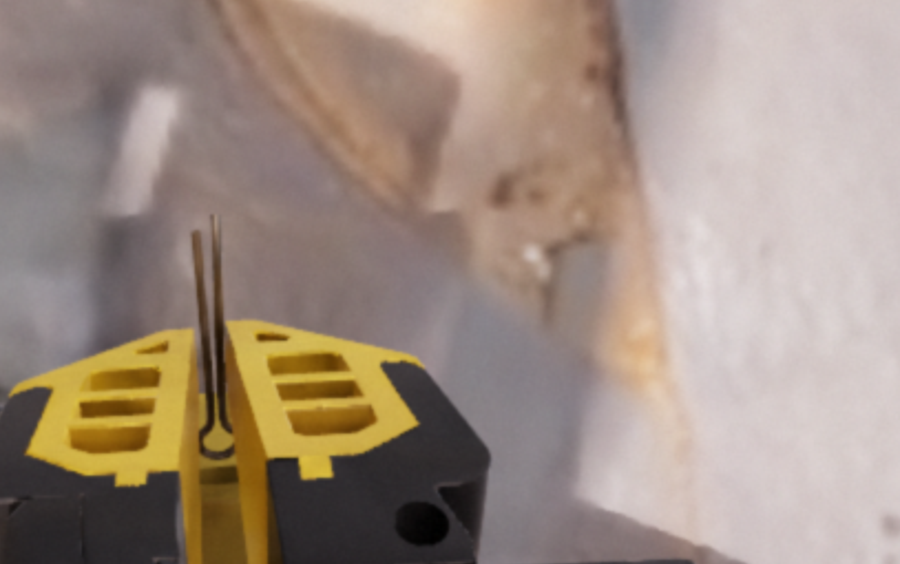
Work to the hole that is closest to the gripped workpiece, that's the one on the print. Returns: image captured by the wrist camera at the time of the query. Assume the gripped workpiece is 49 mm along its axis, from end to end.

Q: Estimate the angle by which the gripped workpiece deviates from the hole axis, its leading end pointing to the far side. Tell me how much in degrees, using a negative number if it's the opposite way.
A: 9
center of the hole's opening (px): (230, 474)
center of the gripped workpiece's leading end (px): (219, 459)
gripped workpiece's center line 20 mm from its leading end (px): (213, 367)
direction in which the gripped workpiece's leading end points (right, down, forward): [0.09, 0.84, 0.54]
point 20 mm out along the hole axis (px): (224, 374)
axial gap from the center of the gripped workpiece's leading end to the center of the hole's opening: 3.0 mm
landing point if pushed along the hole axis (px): (220, 473)
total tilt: 9°
